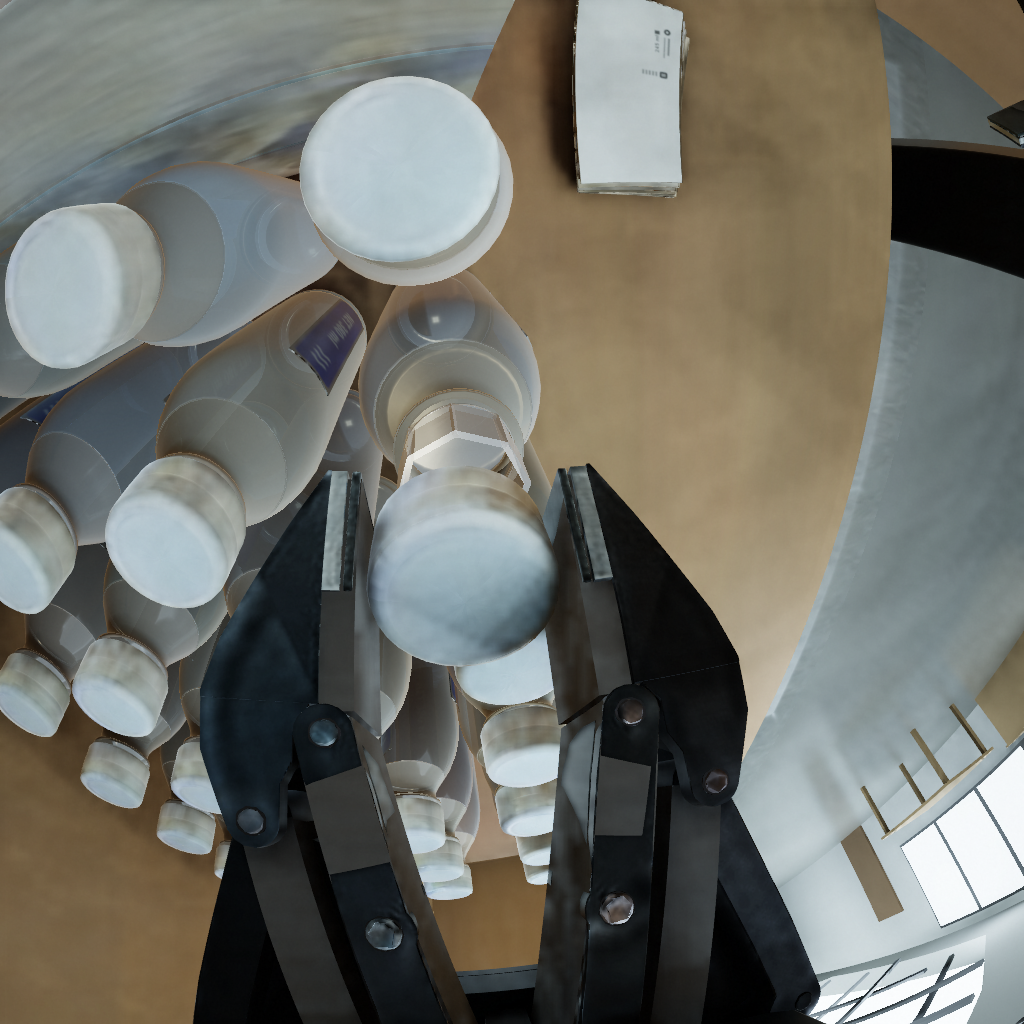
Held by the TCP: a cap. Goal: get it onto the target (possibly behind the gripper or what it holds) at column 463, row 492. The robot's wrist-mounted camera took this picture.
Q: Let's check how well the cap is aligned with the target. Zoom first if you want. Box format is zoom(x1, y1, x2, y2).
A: zoom(300, 360, 630, 690)
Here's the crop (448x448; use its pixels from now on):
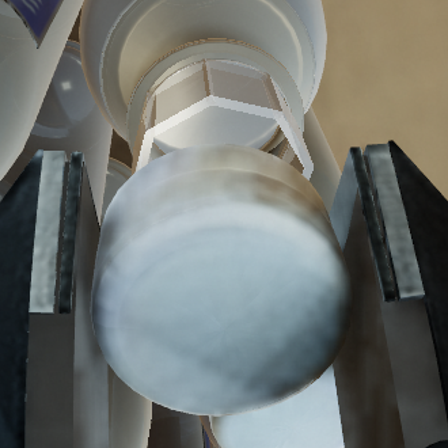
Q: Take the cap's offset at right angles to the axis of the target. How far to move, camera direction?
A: 5.7 mm toward the camera.
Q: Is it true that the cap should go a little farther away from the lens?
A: No
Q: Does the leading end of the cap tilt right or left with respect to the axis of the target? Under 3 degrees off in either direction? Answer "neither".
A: neither
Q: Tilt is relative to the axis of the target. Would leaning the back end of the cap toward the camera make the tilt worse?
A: Yes
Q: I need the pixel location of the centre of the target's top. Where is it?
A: (222, 180)
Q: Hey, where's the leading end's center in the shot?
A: (216, 248)
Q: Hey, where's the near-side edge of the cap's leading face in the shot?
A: (201, 141)
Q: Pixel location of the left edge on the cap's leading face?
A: (102, 263)
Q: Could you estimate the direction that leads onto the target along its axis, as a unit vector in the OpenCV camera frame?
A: [-0.16, -0.54, 0.82]
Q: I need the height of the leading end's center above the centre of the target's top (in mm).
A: 8.6 mm
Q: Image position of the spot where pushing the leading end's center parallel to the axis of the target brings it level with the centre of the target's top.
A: (212, 214)
